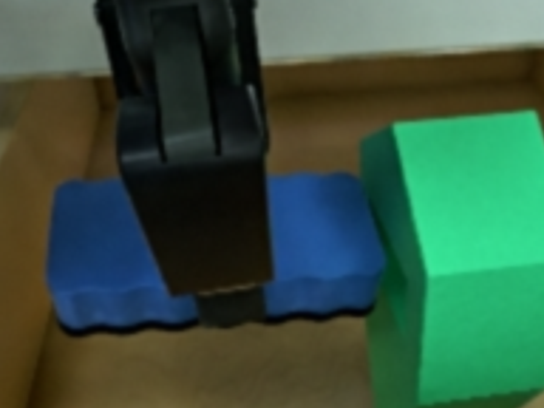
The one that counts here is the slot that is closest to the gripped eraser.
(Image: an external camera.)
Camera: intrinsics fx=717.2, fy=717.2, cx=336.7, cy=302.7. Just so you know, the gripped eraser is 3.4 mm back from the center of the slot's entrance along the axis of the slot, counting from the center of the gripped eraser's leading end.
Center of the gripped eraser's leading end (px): (369, 241)
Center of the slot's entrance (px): (385, 262)
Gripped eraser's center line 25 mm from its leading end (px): (301, 244)
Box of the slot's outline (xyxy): [367, 195, 407, 338]
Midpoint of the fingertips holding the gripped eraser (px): (227, 263)
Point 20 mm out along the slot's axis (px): (329, 269)
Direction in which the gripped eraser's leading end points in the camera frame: [0.98, -0.07, 0.21]
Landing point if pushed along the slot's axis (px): (379, 240)
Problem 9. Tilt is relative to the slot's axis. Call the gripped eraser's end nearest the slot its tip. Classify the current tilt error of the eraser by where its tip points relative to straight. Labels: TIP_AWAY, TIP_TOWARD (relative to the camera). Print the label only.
TIP_AWAY
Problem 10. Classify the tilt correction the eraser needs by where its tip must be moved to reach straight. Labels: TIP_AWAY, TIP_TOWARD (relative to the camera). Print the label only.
TIP_TOWARD
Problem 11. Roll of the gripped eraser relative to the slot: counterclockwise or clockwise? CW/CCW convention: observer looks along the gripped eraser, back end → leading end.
Clockwise
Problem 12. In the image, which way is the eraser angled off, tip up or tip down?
Tip down
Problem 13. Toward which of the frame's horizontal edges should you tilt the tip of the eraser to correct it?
Toward the top edge
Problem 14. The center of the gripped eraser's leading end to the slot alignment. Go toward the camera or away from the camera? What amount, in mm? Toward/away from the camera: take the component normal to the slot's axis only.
Hard to tell from this view: somewhere between 14.0 mm toward and 6.0 mm away. A closer look or another angle would help.
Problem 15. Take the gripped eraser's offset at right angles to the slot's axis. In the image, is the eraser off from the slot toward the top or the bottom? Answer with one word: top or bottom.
top
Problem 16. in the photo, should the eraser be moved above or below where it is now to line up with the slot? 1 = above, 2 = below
2
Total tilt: 5 deg
